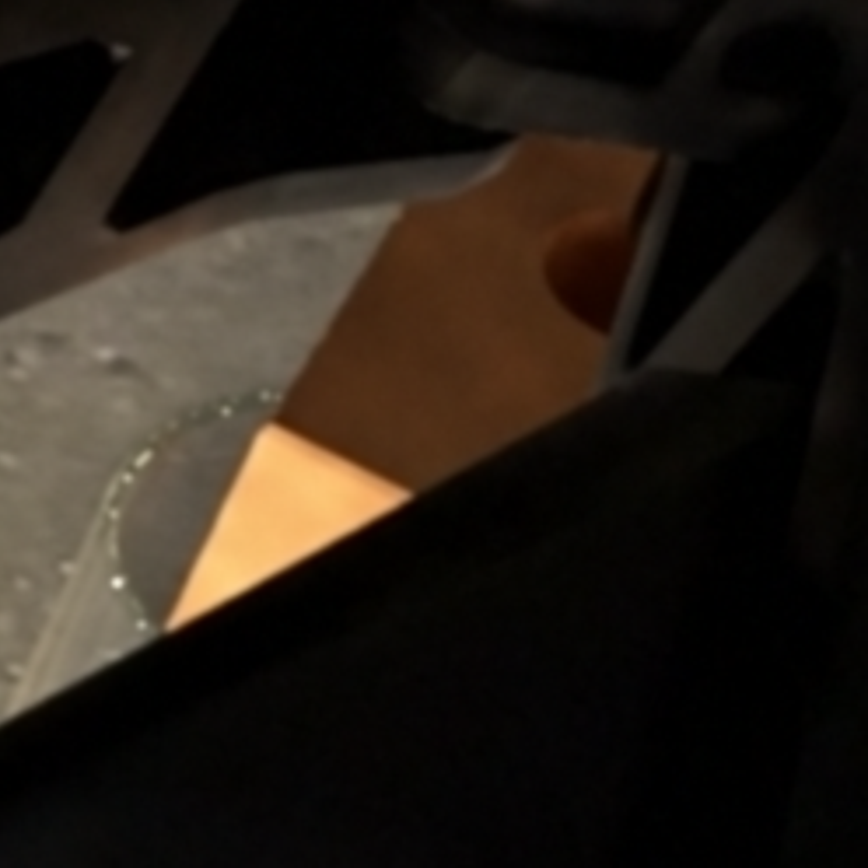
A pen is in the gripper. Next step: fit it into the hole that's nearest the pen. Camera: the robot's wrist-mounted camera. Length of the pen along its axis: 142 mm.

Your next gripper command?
Swing the pen's tail end 8° left and 2° to the far side, pivoting on its leading end. Shift the pen 0.05 cm left and 0.28 cm to the near side. Then slide it straight in.
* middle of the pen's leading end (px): (647, 232)
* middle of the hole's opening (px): (614, 275)
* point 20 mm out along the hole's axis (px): (712, 106)
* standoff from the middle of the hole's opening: 0.25 cm
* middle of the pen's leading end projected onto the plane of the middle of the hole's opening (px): (636, 252)
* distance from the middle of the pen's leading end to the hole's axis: 0.29 cm
